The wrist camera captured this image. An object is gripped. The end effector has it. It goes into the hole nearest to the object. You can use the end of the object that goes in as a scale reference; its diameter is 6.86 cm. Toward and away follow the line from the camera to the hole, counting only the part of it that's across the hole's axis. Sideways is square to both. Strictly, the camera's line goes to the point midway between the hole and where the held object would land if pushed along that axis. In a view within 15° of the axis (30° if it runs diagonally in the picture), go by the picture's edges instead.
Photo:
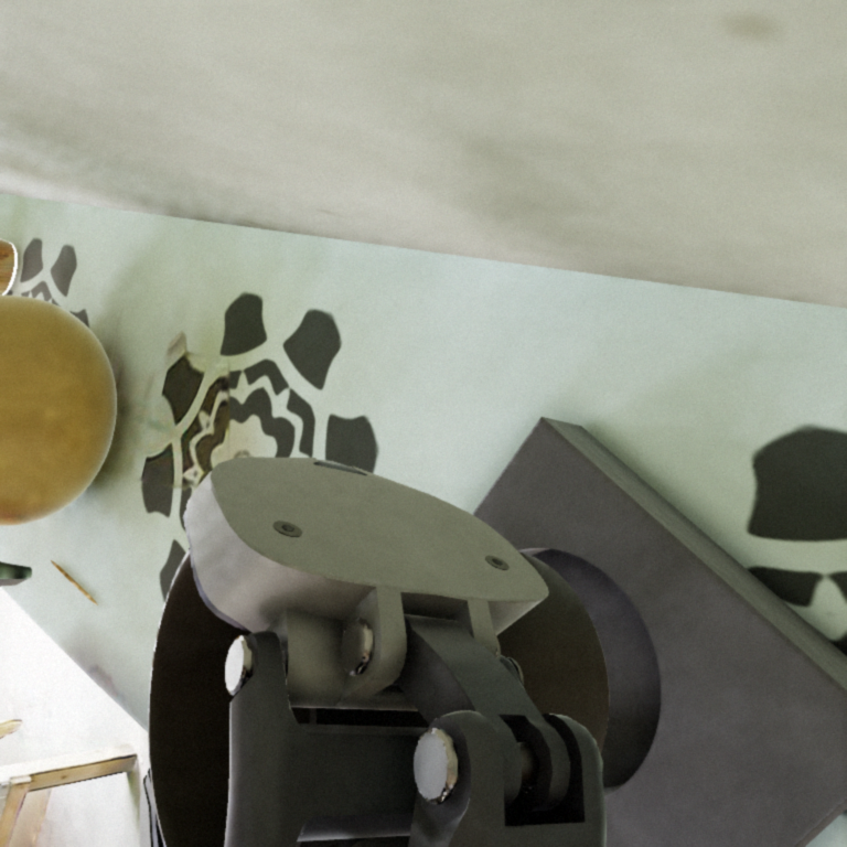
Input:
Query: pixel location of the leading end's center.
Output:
(511, 677)

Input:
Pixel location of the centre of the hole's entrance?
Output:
(542, 671)

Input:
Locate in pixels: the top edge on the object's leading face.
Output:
(486, 557)

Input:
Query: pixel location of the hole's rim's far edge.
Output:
(450, 696)

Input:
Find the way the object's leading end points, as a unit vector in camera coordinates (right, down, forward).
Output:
[0.77, 0.13, 0.62]

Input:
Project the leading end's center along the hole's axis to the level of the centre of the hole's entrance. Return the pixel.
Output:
(558, 665)

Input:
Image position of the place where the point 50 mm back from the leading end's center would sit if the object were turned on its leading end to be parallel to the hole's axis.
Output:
(378, 712)

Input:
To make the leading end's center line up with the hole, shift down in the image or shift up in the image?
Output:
down

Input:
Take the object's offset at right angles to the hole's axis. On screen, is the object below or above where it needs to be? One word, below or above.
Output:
above

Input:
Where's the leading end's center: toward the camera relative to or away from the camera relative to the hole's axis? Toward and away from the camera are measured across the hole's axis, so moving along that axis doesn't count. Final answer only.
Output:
toward

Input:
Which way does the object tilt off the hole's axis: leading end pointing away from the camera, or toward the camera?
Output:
toward

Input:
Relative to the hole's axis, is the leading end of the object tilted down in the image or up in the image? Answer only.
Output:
down

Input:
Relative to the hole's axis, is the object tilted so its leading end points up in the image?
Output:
no
